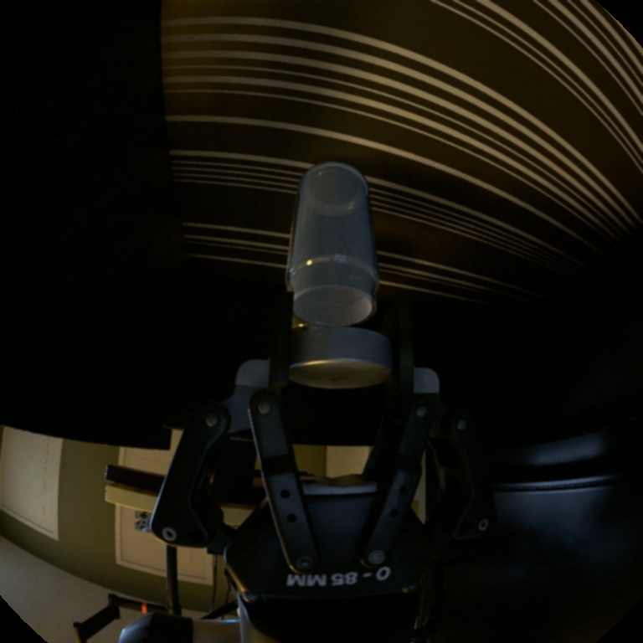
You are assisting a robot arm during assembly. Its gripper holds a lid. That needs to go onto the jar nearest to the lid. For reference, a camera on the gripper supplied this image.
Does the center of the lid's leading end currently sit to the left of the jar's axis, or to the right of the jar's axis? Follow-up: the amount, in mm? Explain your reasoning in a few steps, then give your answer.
Leading end at (339, 347), jar at (332, 287)
Gap along the axis ≈ 28.0 mm
Pushed straight on, it lands at (339, 291)
Its miss has a component of 7.0 px to the right
Scale that way ≈ 2.17 px/mm
Offset = 7.0 / 2.17 = 3.2 mm
=> 3.2 mm right

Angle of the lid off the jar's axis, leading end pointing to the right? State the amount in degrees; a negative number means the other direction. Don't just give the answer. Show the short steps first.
Leading end at (339, 347)
10 mm back along its center line: (338, 370)
If it were straight, that would be at (338, 370)
The difference has a component of 0.1 px to the right
At about 2.44 px/mm, that's 0.1 / 2.44 = 0.0 mm
Its rear end leans asin(0.0 / 10) = 0° that way
=> 0

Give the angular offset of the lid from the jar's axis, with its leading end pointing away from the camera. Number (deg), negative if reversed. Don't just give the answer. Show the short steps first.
If it were straight, the lid would be seen about 69° from end-on
It's seen about 70° from end-on
Its rear end leans 70 - 69 = 1° further from the camera, so its leading end points nearer to the camera
=> -1

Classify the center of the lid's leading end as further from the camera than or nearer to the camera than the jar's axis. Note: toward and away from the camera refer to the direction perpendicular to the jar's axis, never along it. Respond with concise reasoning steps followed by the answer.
Leading end at (339, 347), jar at (332, 287)
Gap along the axis ≈ 28.0 mm
Pushed straight on, it lands at (339, 291)
Its miss has a component of 3.8 px further from the camera
Scale that way ≈ 1.17 px/mm
Offset = 3.8 / 1.17 = 3.2 mm
=> Further

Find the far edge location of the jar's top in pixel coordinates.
(332, 309)

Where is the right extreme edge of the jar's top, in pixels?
(378, 288)

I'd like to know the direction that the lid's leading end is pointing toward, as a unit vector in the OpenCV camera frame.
[0.03, -0.91, 0.42]

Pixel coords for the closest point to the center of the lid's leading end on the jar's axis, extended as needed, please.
(331, 344)
